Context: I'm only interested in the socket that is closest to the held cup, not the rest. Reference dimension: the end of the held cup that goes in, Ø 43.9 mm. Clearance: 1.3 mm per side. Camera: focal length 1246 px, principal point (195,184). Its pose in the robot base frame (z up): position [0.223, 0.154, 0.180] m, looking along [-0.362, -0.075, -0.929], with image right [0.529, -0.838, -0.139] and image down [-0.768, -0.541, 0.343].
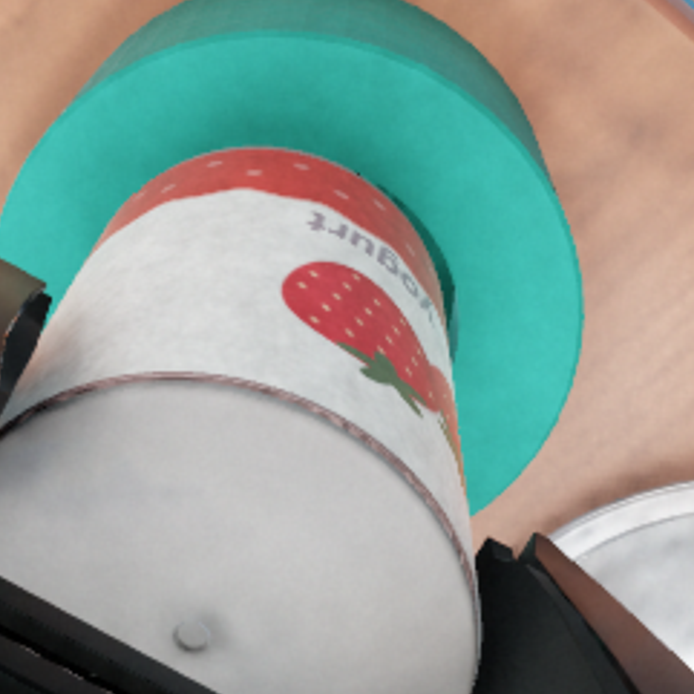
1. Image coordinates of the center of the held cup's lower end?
(262,312)
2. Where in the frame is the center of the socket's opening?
(276,322)
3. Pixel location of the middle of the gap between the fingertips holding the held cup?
(212,525)
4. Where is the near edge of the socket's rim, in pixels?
(308,156)
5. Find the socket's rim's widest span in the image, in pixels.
359 px
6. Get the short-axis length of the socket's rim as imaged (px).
320 px
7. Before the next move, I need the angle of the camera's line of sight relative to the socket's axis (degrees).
27 deg
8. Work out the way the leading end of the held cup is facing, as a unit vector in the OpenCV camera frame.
[0.14, -0.33, 0.93]
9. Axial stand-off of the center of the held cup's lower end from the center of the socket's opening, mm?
7.4 mm
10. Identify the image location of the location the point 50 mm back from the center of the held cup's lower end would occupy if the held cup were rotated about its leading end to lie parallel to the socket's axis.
(210,566)
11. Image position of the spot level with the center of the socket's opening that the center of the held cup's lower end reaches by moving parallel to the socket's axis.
(267,287)
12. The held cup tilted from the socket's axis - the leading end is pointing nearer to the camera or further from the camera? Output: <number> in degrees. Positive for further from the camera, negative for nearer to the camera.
1
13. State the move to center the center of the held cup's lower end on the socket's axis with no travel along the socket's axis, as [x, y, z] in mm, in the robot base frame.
[-3.6, -3.8, 0.0]
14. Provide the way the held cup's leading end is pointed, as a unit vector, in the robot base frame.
[-0.01, -0.01, -1.00]
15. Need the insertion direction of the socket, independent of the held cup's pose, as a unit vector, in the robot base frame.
[0.00, 0.00, -1.00]
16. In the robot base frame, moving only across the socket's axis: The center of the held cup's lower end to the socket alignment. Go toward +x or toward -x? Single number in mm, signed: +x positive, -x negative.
-3.6
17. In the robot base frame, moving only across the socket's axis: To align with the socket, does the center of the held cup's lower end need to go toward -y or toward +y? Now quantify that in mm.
-y, 3.8 mm
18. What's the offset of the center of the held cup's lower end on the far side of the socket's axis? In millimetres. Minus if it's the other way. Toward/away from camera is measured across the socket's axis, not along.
-4.8
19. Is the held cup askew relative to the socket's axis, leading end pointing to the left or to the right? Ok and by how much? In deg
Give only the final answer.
0 deg
